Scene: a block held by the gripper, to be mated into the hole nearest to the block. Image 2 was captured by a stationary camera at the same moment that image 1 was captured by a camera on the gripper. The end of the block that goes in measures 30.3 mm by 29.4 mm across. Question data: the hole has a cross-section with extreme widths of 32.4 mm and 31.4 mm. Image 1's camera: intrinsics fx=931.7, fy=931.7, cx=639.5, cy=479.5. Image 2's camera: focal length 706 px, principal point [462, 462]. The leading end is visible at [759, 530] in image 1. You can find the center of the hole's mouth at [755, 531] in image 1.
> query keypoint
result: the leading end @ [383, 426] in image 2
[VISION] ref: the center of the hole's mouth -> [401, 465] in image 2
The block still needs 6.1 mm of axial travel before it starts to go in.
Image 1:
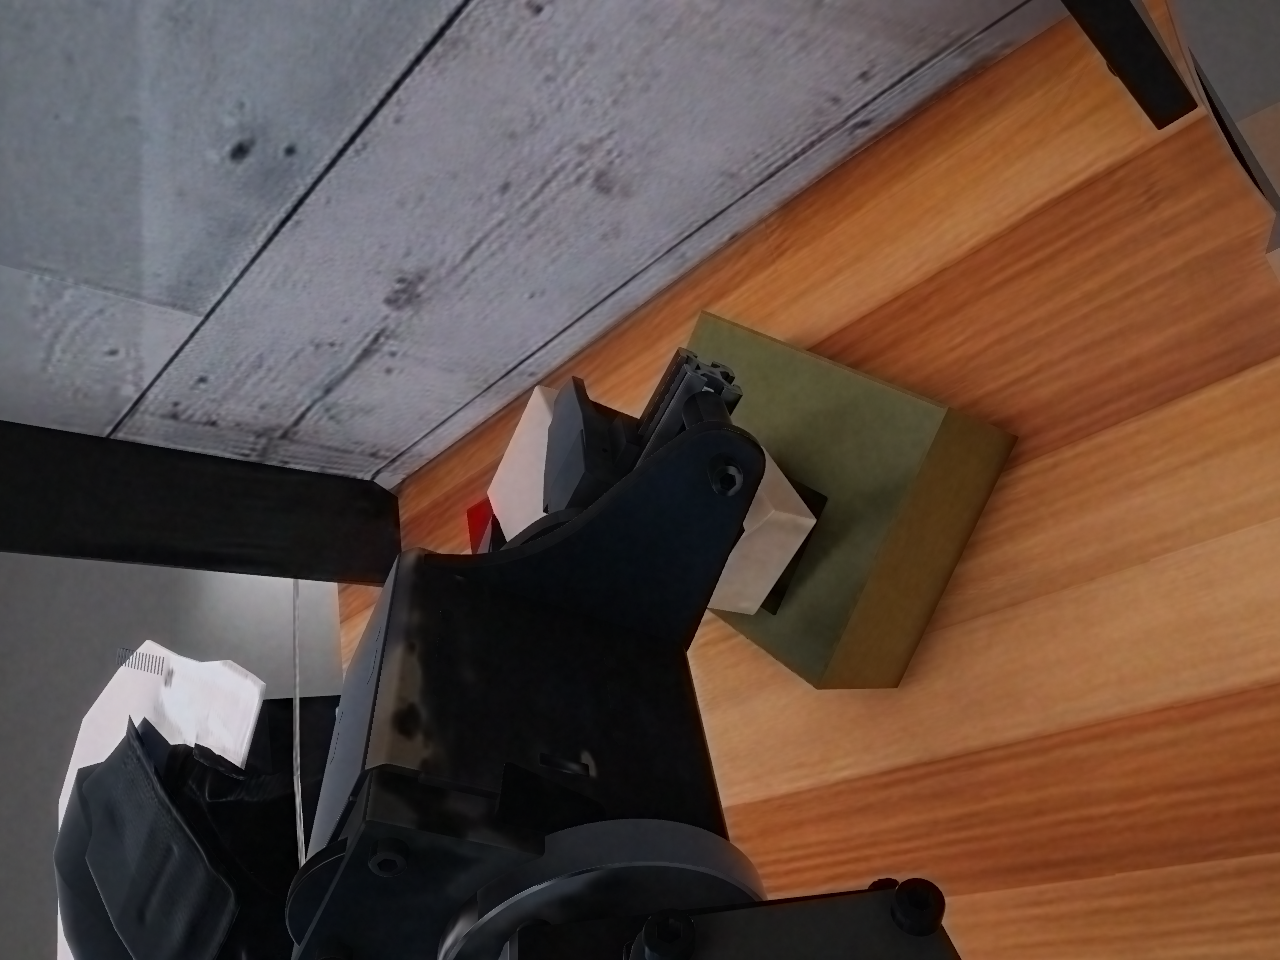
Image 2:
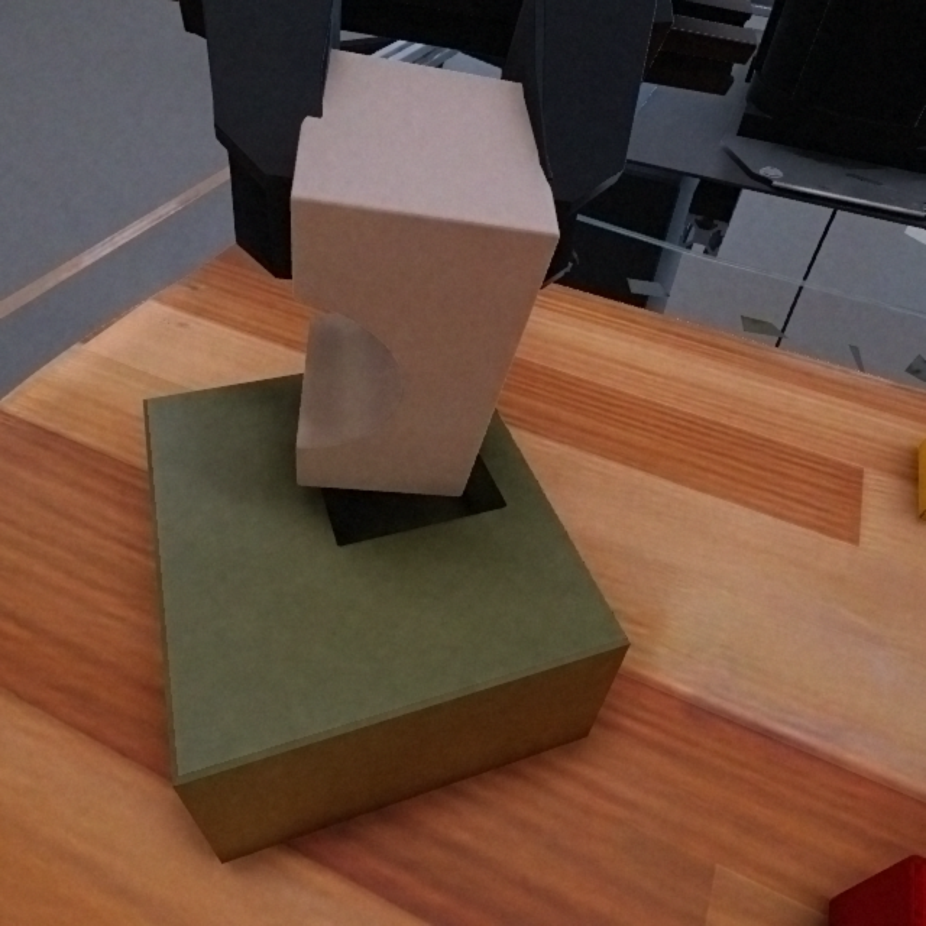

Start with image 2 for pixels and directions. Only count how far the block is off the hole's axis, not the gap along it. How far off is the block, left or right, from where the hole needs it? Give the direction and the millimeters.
3.5 mm left
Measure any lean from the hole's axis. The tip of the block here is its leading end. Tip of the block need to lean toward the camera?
Yes
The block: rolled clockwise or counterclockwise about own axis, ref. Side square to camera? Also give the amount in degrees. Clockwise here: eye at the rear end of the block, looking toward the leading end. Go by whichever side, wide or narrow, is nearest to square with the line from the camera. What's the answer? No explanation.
counterclockwise, 7°
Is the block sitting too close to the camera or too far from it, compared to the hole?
Too far
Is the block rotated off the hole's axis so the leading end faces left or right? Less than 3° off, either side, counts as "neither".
left
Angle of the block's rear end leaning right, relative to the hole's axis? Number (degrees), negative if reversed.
7
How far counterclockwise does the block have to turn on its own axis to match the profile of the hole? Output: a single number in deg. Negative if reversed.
16
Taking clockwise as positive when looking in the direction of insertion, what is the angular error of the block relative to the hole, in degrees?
16°
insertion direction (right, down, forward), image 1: [0.70, 0.15, 0.70]
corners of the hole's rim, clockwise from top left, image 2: [303, 428], [452, 400], [507, 506], [337, 547]
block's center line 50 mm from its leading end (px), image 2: [421, 219]
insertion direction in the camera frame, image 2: [-0.06, 0.69, 0.72]
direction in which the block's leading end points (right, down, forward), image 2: [-0.20, 0.51, 0.83]
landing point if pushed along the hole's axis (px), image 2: [383, 448]
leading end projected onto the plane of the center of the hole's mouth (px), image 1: [774, 533]
